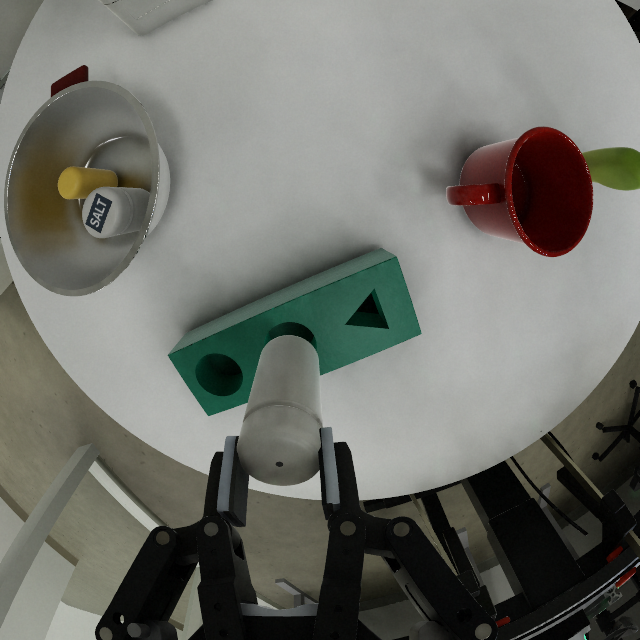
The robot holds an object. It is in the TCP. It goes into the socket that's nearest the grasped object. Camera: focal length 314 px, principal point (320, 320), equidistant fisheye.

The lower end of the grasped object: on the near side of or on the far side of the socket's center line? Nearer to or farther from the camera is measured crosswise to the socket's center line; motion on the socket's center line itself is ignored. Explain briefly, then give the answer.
Leading end at (289, 360), socket at (290, 346)
Gap along the axis ≈ 32.6 mm
Pushed straight in, it lands at (291, 339)
Its miss has a component of 7.7 px to the near side
Scale that way ≈ 1.24 px/mm
Offset = 7.7 / 1.24 = 6.2 mm
So: Near side
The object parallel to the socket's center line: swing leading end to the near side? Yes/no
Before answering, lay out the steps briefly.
Leading end at (289, 360)
50 mm back along its center line: (284, 409)
If it were straight, that would be at (286, 406)
The difference has a component of 3.1 px to the far side
At about 1.6 px/mm, that's 3.1 / 1.6 = 1.9 mm
Its tail end leans asin(1.9 / 50) = 2° that way, so its leading end points to the near side
So: No
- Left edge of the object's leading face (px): (261, 357)
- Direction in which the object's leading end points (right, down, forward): [-0.03, -0.38, 0.92]
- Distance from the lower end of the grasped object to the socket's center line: 6.2 mm
